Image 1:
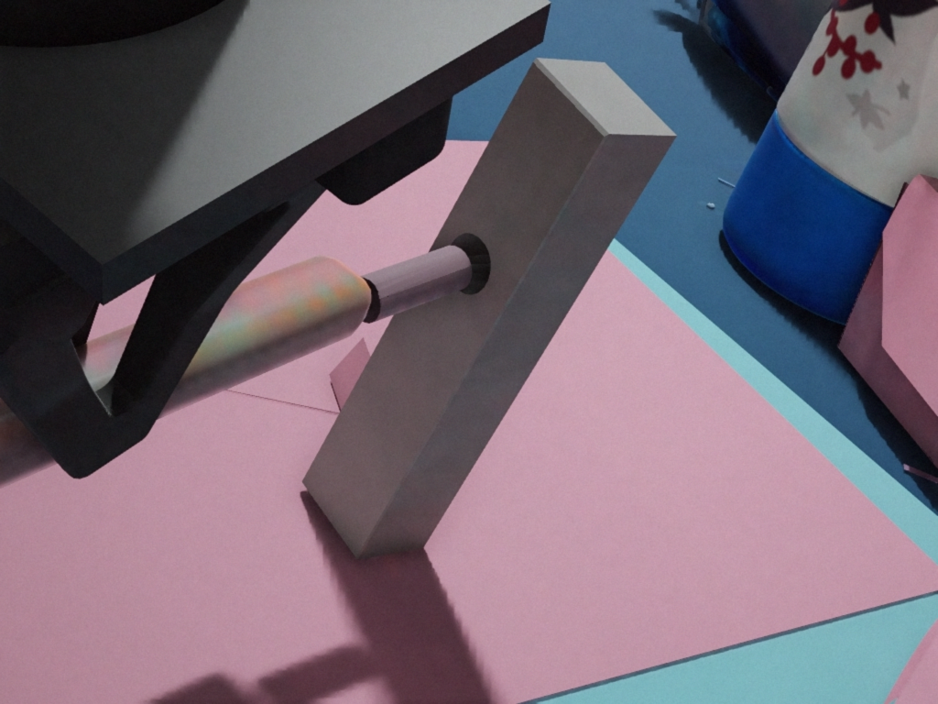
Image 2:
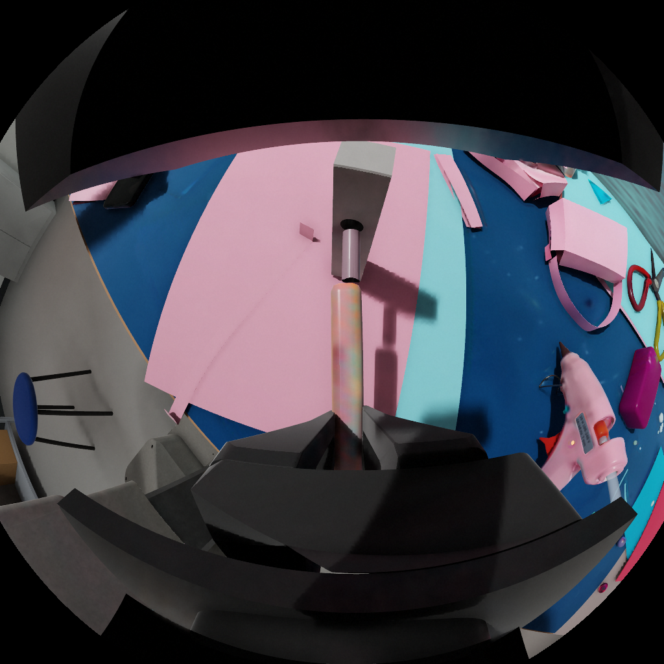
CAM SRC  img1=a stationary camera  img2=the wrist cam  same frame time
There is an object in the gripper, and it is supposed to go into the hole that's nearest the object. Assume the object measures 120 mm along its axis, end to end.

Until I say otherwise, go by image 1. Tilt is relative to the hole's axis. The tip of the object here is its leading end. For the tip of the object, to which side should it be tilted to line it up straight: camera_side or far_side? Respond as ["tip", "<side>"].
["tip", "camera_side"]
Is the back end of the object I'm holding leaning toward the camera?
Yes.
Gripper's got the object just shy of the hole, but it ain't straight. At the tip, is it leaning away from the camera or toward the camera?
Away
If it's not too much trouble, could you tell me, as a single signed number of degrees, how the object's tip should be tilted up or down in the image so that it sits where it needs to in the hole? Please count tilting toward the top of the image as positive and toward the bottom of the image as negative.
-13°
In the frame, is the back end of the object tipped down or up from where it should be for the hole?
down
